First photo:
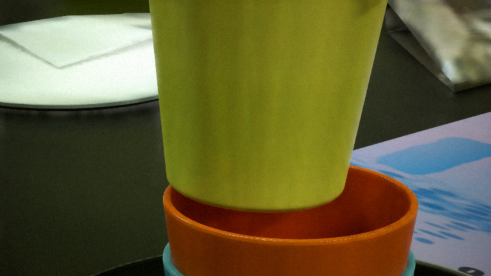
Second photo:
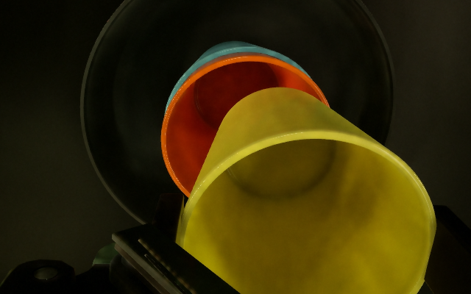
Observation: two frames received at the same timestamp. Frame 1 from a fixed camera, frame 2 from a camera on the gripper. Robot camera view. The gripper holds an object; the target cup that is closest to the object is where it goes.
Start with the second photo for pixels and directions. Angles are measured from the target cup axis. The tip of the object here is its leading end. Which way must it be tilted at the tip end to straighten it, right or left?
left
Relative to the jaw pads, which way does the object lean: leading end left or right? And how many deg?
Left, 0.3°
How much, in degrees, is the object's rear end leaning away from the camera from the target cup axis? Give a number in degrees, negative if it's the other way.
0.6
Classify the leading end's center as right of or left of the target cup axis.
Right
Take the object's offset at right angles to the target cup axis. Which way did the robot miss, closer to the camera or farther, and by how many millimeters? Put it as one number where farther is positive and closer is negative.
+5 mm
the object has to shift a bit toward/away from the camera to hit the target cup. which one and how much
toward, 5 mm
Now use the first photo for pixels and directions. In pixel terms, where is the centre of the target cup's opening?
[290, 196]
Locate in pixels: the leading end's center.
[255, 184]
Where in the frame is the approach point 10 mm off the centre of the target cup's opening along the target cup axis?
[291, 165]
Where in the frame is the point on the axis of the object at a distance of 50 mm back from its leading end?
[265, 27]
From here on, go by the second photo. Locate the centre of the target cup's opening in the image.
[248, 142]
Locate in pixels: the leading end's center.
[277, 145]
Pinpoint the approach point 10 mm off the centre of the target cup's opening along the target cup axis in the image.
[250, 150]
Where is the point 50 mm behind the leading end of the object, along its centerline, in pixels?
[292, 199]
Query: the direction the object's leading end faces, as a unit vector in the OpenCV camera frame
[-0.03, -0.39, 0.92]
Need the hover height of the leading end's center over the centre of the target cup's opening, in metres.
0.002 m
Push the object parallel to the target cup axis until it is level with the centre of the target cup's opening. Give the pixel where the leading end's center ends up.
[276, 144]
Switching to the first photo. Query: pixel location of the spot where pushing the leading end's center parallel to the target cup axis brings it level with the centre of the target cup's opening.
[255, 189]
